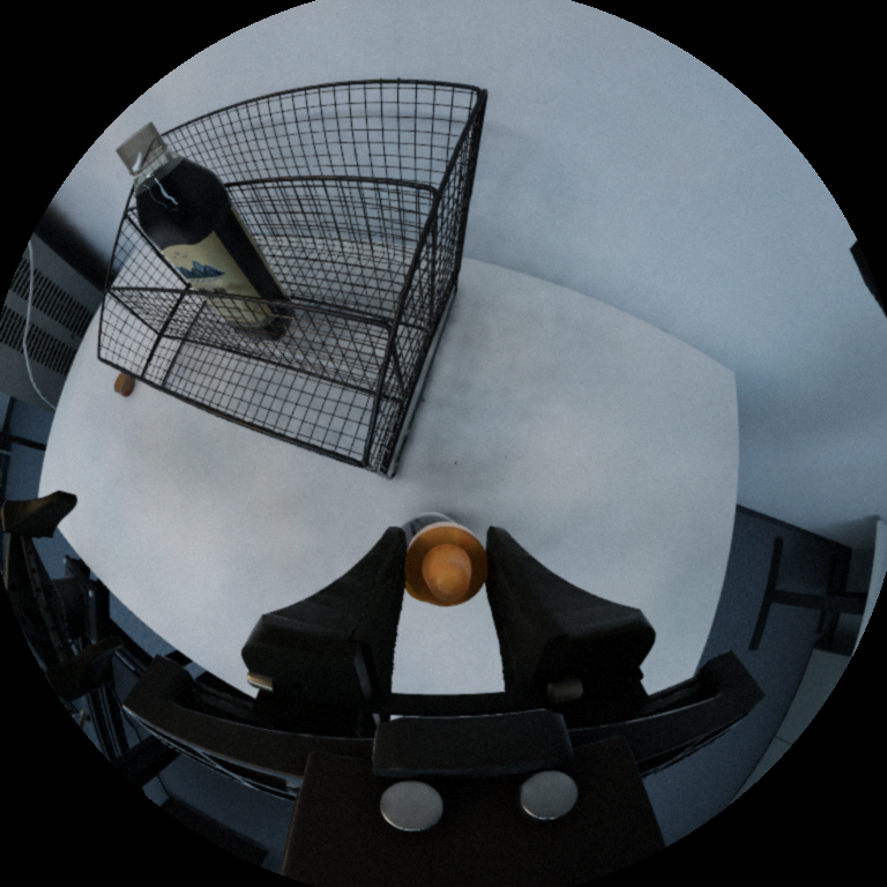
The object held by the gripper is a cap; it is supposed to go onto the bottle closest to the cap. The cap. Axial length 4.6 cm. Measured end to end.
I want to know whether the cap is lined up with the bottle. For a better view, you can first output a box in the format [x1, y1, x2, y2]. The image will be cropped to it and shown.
[380, 480, 540, 640]
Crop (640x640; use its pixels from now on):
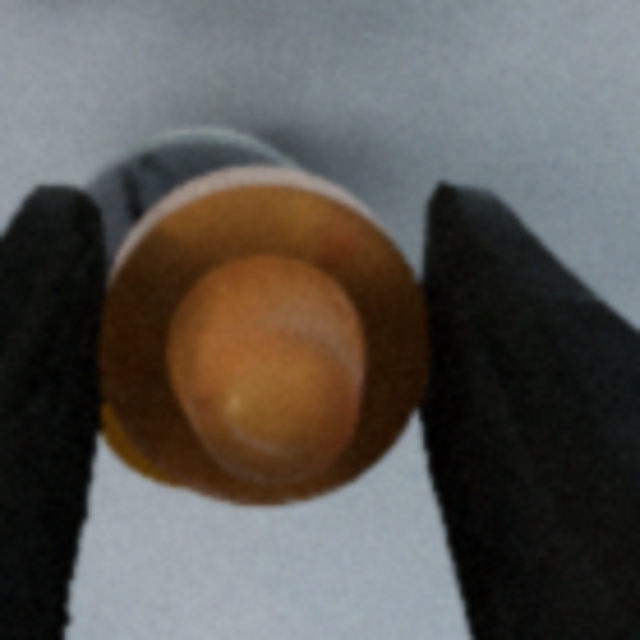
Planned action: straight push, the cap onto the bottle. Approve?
Not yet. Move the cap 6.7 mm to the left and 11.0 mm toward the bottom of the picture. Then push it straight on.
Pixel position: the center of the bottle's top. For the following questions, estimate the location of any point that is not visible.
(195, 387)
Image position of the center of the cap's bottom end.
(259, 317)
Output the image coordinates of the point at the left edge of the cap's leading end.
(105, 315)
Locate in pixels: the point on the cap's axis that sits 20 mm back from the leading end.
(265, 351)
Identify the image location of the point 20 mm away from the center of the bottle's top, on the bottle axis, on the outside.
(193, 430)
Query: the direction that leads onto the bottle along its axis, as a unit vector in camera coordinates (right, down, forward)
[-0.03, 0.20, 0.98]
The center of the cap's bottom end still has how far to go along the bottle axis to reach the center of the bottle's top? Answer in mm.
Unclear from nearly end-on: about 12 to 28 mm. A look from the side would help.
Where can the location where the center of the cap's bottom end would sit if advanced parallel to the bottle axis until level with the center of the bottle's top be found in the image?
(253, 294)
